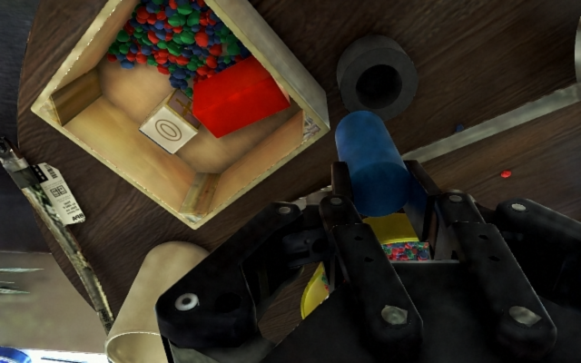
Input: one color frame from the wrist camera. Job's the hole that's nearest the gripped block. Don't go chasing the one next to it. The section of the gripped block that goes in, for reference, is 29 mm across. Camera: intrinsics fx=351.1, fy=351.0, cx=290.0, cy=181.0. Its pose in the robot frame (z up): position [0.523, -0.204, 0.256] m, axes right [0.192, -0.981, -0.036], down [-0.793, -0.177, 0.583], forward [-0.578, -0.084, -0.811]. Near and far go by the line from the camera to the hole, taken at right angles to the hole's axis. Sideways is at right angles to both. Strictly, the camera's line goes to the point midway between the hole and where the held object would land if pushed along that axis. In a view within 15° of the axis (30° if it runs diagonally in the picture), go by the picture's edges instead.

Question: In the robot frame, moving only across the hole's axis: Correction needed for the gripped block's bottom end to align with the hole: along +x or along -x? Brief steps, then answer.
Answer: Move right ≈ 19.6 mm, along [0.59, -0.81, 0.00]
Move farther from the camera ≈ -4.4 mm, along [-0.81, -0.59, 0.00]
x: 19.6 × 0.59 + -4.4 × -0.81 = 15.1 mm
Answer: +x

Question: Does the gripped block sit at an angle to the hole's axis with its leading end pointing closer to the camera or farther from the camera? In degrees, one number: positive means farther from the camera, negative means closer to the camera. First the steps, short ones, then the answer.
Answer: If it were straight, the gripped block would be seen about 29° from end-on
It's seen about 26° from end-on
Its rear end leans 29 - 26 = 3° closer to the camera, so its leading end points farther from the camera
Answer: 3

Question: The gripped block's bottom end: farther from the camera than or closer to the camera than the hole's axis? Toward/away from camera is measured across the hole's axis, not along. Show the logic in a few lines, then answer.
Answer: Leading end at [359, 134], hole at [378, 87]
Gap along the axis ≈ 41.6 mm
Pushed straight in, it lands at [352, 104]
Its miss has a component of 6.1 px farther from the camera
Scale that way ≈ 1.39 px/mm
Offset = 6.1 / 1.39 = 4.4 mm
Answer: farther

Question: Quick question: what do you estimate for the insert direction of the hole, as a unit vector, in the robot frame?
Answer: [0.00, 0.00, -1.00]

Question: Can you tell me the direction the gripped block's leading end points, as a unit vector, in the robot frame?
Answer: [-0.07, -0.01, -1.00]

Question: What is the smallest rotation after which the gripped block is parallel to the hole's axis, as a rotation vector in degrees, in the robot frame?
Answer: [0, -4, 0]

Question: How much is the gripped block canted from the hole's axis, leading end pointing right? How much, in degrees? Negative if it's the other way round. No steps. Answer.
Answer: -2

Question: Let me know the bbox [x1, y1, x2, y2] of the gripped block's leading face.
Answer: [334, 110, 385, 156]

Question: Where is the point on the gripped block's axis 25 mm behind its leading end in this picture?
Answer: [366, 154]

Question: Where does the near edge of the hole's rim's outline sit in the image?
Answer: [371, 66]

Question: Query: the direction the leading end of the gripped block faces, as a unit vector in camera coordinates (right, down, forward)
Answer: [0.03, -0.53, 0.85]

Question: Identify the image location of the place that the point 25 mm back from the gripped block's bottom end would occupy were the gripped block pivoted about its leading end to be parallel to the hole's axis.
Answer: [365, 156]

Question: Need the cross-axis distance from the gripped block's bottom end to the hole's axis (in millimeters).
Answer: 20.1
